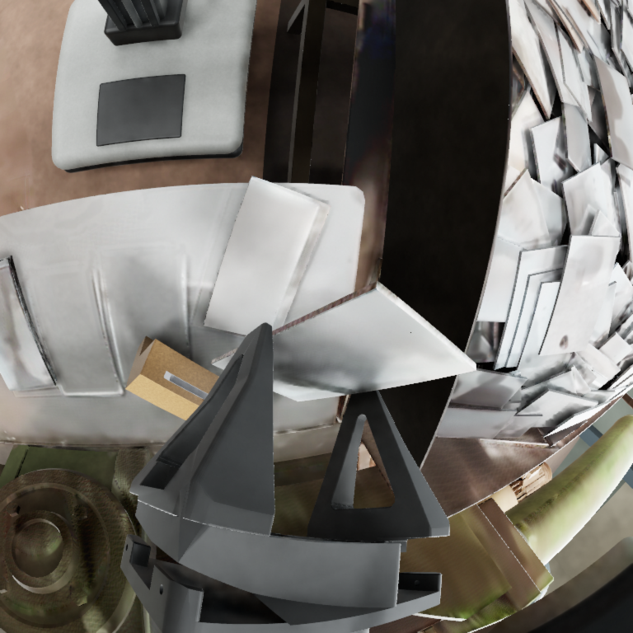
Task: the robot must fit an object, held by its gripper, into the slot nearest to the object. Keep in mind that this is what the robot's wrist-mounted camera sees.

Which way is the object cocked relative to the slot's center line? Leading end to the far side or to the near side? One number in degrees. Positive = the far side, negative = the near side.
+14.7

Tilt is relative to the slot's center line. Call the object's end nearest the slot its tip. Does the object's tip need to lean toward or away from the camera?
It needs to lean toward the camera.

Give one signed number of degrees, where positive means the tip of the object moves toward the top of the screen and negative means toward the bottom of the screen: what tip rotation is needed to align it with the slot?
-6.0

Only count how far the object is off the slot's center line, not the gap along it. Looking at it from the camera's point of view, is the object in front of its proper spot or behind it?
behind

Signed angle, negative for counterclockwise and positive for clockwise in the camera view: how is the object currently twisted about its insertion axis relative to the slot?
-3.1°

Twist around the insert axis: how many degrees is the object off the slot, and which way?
3.1°, counterclockwise
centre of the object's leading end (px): (258, 382)
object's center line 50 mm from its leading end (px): (311, 369)
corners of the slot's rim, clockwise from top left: (171, 374), (250, 415), (249, 421), (169, 380)
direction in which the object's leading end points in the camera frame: [-0.63, 0.29, 0.72]
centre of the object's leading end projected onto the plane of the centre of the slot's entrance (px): (224, 398)
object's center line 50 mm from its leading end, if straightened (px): (322, 350)
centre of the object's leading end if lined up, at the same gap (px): (244, 383)
